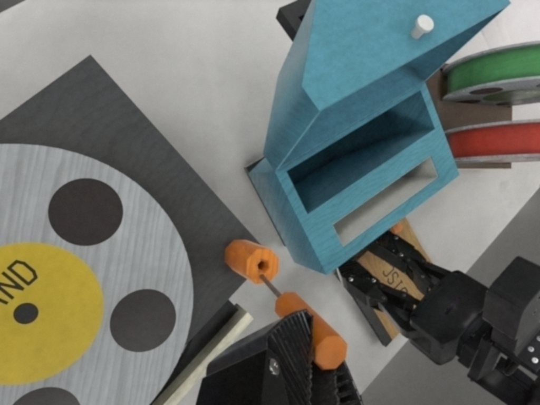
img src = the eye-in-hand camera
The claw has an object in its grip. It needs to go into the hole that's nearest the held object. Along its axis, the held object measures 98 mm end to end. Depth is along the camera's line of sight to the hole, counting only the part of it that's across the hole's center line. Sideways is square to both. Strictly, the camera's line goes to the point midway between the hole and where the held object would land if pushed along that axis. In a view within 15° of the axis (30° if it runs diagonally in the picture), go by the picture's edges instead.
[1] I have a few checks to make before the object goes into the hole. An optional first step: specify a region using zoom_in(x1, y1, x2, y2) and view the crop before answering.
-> zoom_in(220, 220, 320, 320)
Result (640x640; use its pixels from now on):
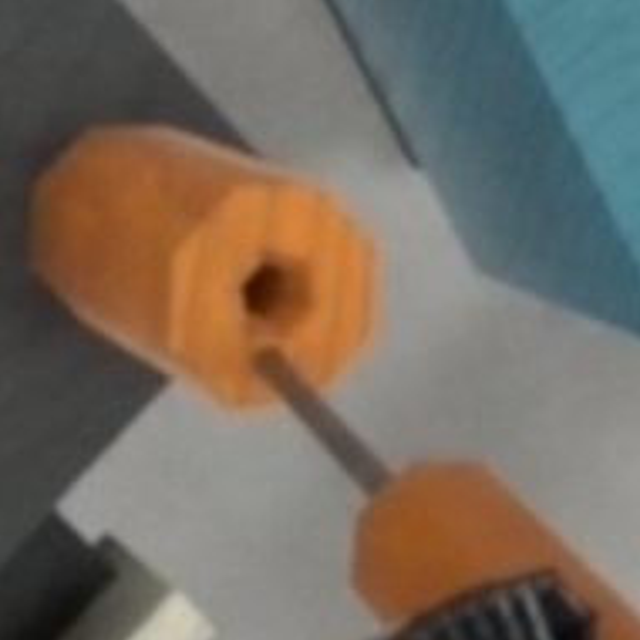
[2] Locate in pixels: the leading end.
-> (264, 357)
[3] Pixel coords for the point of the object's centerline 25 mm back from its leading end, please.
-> (343, 444)
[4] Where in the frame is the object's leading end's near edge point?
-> (249, 349)
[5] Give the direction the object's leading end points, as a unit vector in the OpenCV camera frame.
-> [-0.30, -0.13, 0.95]
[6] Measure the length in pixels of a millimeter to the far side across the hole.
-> 9.2
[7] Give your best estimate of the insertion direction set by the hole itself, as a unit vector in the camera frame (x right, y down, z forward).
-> [-0.41, -0.04, 0.91]
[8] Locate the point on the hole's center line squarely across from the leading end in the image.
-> (280, 298)
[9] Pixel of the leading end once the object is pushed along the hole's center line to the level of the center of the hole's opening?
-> (259, 354)
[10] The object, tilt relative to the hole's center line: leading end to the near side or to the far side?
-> Far side
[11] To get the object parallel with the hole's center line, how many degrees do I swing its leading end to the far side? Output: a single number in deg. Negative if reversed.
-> -3
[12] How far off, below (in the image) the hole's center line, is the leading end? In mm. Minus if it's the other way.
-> 6
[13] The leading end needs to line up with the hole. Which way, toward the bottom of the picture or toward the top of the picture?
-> Up
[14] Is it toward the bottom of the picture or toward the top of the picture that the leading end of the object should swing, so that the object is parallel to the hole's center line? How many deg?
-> Down, 7°
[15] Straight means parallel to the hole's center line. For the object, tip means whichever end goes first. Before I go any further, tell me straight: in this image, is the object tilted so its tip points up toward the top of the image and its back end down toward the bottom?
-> Yes
